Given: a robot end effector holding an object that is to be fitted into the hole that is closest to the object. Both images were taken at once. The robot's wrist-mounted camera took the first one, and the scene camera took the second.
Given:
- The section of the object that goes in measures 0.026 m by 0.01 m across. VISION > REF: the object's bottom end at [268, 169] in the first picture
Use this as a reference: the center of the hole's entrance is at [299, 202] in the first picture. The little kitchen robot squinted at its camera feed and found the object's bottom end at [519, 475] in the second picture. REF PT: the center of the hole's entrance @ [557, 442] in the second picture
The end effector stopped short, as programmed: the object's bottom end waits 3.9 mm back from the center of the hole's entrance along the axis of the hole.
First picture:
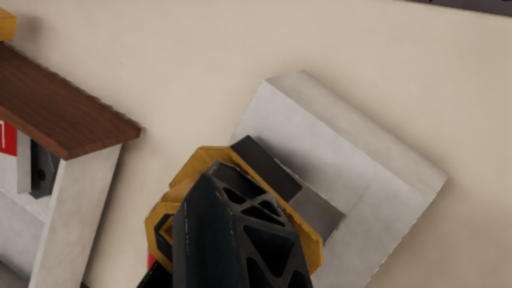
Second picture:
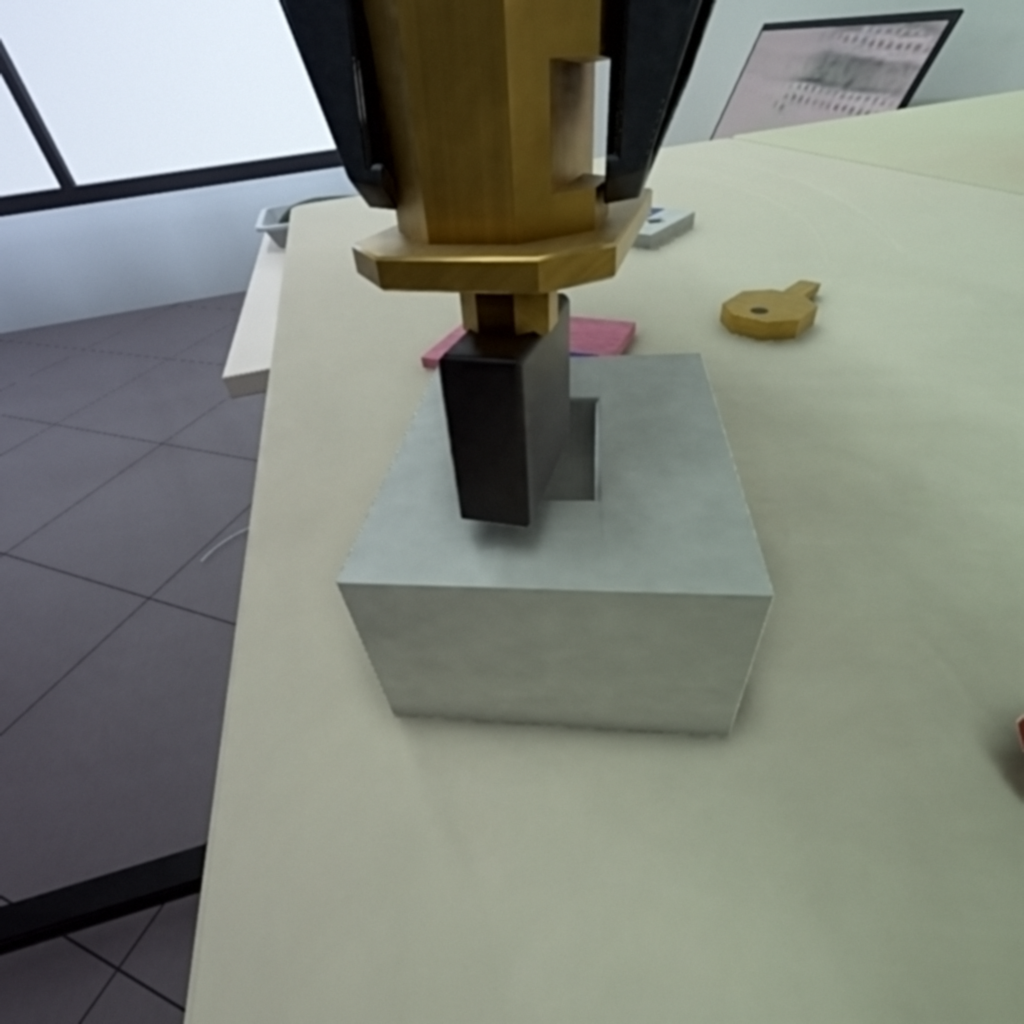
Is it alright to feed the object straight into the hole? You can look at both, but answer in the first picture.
No. Swing the object's back end 3° left and 3° up in the image, pivoting on its leading end. Twist it 10° counterclockwise, as seen from its back end. Shift the object 10.0 mm right and 11.3 mm down in the image. Then guide it straight in.

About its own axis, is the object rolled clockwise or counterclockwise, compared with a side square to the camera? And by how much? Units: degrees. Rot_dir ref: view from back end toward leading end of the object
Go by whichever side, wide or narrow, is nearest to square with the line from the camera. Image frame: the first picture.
Counterclockwise, 8°
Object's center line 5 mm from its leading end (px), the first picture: [262, 174]
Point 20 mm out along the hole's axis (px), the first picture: [274, 222]
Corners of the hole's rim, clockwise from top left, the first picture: [275, 160], [346, 215], [324, 245], [256, 191]
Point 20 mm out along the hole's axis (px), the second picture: [552, 329]
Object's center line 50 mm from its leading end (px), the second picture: [493, 35]
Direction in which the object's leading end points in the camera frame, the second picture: [0.06, 0.80, 0.59]
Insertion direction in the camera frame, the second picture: [0.09, 0.76, 0.65]
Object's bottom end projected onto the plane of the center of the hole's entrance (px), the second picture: [521, 496]
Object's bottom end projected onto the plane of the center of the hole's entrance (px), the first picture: [273, 166]

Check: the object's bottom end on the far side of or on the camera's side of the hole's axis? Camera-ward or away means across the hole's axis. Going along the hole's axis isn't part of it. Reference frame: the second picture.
Camera's side

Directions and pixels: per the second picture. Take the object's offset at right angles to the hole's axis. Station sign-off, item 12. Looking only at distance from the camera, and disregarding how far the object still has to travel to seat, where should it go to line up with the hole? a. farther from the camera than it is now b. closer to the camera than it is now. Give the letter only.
a
